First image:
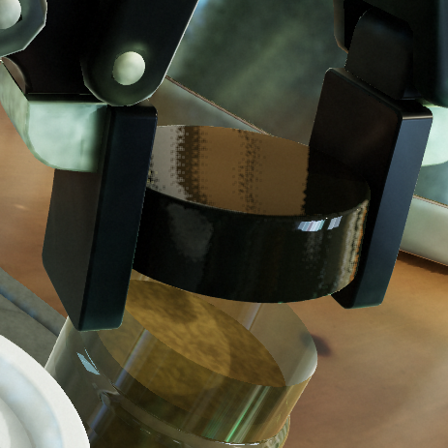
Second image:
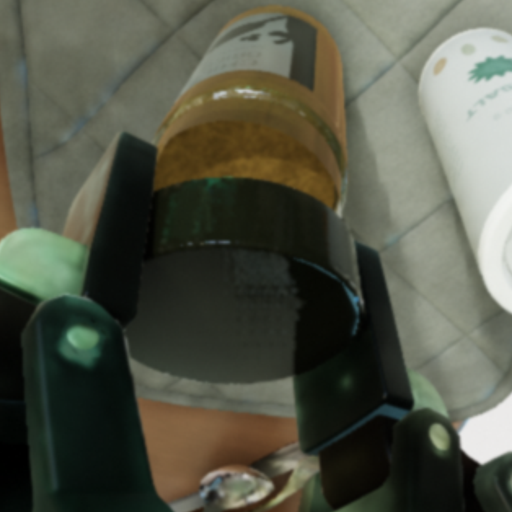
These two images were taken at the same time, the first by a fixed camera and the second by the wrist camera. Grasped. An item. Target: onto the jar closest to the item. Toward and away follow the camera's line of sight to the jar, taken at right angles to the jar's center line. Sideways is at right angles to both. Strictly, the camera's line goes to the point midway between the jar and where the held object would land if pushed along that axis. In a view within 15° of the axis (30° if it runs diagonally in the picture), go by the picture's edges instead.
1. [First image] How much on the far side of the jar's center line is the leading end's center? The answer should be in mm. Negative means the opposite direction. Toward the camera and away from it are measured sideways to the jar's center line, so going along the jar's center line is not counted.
0.2
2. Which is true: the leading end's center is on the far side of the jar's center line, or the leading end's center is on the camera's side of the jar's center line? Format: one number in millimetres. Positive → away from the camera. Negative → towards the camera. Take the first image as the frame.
0.2
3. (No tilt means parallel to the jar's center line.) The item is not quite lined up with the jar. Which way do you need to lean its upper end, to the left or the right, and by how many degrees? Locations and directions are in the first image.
To the right, 17°
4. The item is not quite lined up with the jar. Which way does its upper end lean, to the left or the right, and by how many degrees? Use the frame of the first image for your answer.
To the left, 17°
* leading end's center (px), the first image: [224, 239]
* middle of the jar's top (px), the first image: [189, 345]
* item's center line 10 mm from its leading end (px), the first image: [232, 184]
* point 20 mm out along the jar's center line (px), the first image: [238, 251]
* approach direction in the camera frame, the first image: [-0.38, 0.88, 0.28]
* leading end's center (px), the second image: [230, 263]
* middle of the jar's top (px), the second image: [242, 192]
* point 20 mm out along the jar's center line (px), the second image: [227, 248]
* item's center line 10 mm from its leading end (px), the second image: [229, 309]
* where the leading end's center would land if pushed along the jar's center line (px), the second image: [245, 204]
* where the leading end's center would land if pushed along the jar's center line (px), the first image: [175, 336]
